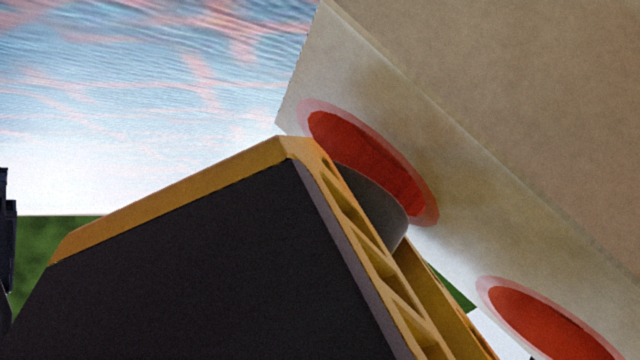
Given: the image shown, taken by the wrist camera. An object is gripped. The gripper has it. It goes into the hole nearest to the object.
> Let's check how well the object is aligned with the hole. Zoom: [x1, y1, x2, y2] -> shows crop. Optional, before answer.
[230, 50, 480, 300]
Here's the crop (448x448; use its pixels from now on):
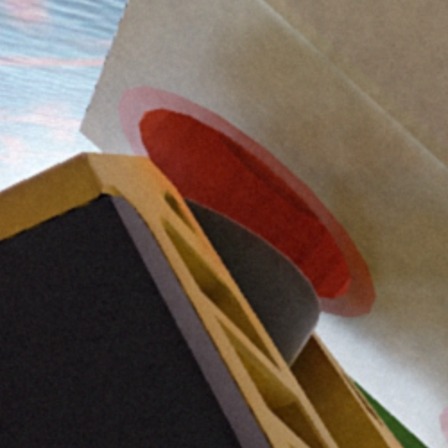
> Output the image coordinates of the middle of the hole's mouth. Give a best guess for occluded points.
x=240, y=207
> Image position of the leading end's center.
x=210, y=252
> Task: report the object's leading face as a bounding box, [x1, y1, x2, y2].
[100, 180, 325, 318]
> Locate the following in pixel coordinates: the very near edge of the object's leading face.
x=239, y=217
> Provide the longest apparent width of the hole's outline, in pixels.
271 px
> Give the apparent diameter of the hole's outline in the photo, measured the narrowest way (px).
86 px
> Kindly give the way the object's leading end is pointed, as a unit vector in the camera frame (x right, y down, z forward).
[0.47, -0.83, 0.31]
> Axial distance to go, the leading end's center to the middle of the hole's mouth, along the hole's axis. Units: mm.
5 mm
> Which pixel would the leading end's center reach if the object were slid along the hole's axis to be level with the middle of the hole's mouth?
x=240, y=218
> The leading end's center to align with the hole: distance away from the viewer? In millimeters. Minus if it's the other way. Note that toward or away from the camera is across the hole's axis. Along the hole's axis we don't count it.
-3
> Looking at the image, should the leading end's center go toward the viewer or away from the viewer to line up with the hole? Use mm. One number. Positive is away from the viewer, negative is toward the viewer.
-3
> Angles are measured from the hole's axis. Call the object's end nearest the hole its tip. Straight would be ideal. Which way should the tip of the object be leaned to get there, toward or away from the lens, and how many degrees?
Toward the lens, 3.2°
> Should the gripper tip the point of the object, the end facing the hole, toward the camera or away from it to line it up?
Toward the camera
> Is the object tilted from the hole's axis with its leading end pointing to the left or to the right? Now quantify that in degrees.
left, 12.0°
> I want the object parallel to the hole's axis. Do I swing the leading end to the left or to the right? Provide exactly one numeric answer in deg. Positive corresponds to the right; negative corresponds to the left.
12.0
